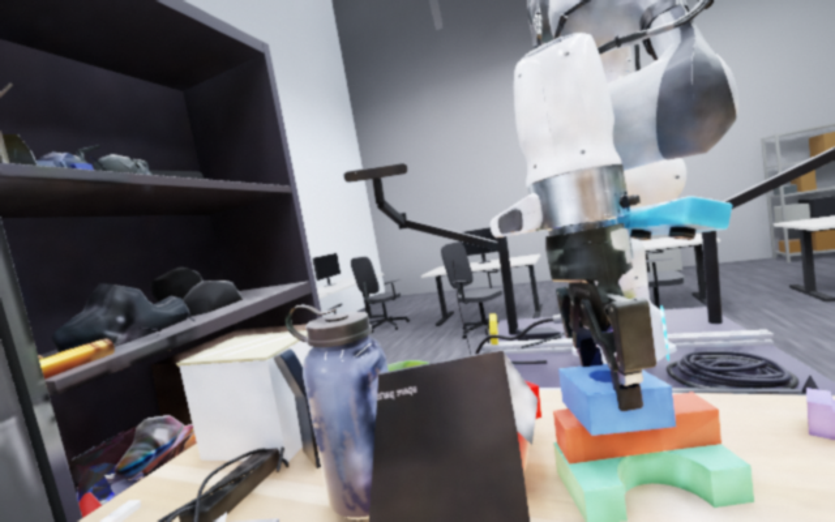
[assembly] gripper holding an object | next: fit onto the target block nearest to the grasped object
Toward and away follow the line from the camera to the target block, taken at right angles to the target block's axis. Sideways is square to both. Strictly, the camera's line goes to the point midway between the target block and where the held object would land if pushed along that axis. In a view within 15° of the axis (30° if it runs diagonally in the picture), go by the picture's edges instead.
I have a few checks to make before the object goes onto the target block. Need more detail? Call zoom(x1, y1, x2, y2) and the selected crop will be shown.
zoom(470, 182, 810, 522)
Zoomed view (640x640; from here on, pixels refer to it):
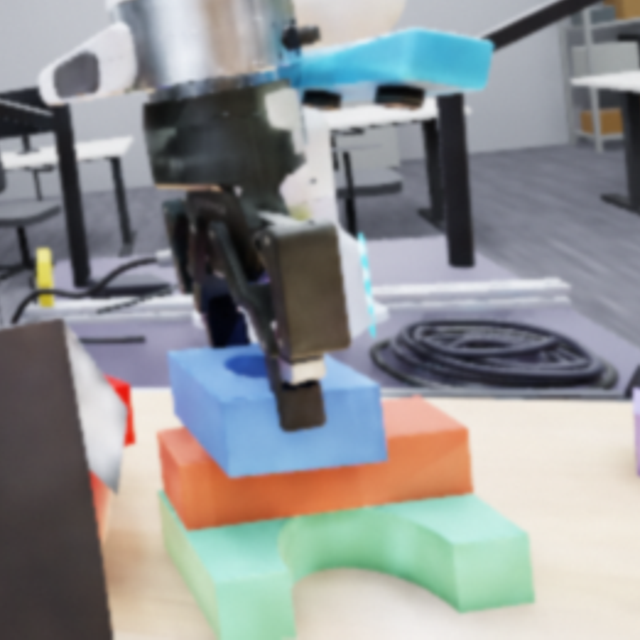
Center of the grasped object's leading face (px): (270, 436)
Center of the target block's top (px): (302, 427)
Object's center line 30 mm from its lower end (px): (264, 380)
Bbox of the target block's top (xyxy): [154, 393, 469, 465]
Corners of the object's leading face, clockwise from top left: (173, 415), (304, 401), (389, 462), (229, 478)
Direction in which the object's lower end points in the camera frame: [0.12, 0.99, 0.02]
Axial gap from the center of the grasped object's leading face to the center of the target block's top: 5.0 mm
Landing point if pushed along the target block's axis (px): (271, 445)
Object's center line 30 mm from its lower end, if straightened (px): (264, 382)
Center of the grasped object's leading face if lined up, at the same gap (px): (301, 419)
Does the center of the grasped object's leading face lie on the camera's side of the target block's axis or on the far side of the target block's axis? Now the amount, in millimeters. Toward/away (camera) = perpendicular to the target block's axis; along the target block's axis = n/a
Can't tell exactly from this view: probably between 23.0 mm to the camera's side and 12.0 mm to the camera's side. A closer look or another angle would help.
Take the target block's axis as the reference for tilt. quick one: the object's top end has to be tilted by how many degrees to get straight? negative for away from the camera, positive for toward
+5°
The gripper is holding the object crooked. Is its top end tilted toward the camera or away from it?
away
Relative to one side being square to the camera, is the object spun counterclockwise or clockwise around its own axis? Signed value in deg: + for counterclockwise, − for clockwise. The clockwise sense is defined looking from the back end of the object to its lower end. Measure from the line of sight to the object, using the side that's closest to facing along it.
23
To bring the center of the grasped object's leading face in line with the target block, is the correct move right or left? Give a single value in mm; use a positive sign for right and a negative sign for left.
16.0
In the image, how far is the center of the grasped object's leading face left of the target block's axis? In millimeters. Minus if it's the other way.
16.0
